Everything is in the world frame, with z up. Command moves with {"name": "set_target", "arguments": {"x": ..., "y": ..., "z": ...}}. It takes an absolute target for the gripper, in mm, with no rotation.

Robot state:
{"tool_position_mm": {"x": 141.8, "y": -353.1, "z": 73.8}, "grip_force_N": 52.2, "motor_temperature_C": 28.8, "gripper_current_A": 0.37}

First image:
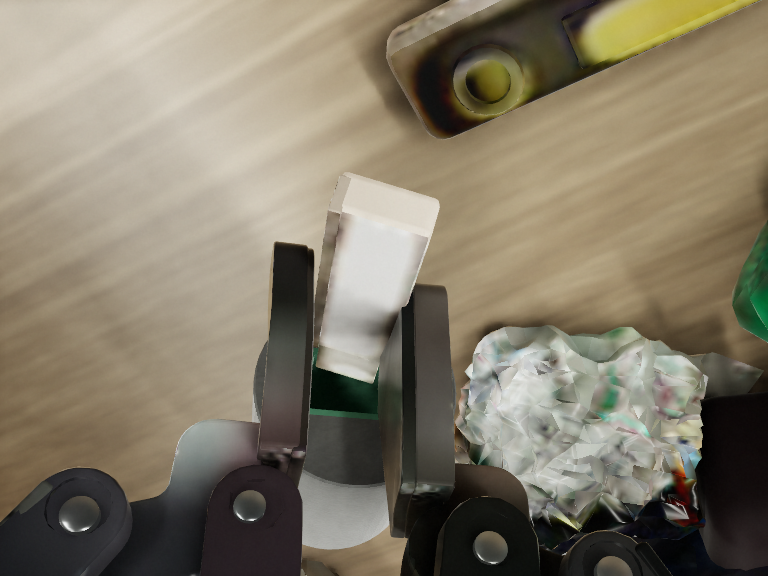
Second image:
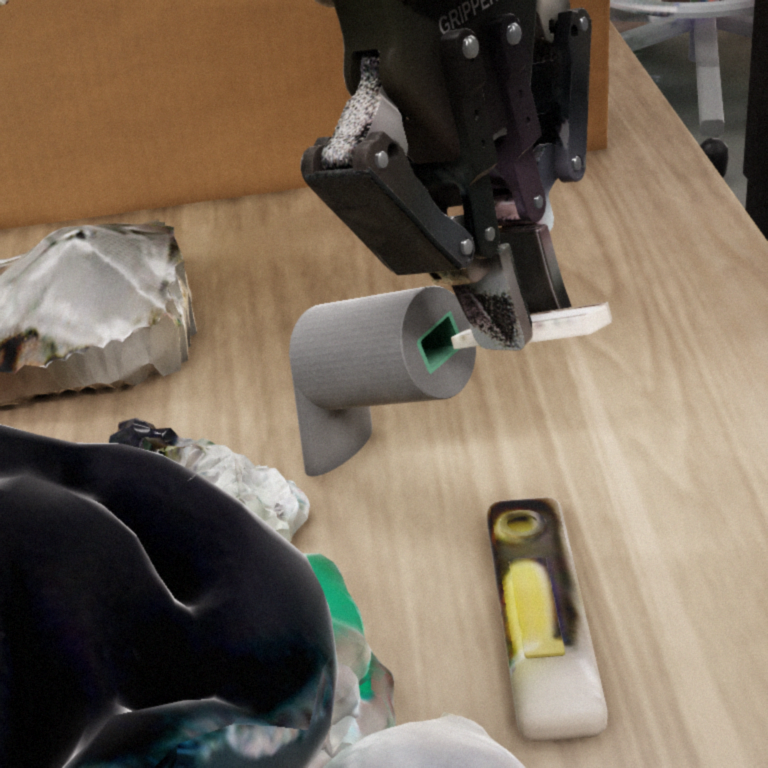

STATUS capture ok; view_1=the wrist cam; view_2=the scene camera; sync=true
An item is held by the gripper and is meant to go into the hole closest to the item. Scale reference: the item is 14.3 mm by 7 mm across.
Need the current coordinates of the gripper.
{"x": 141.8, "y": -353.1, "z": 73.8}
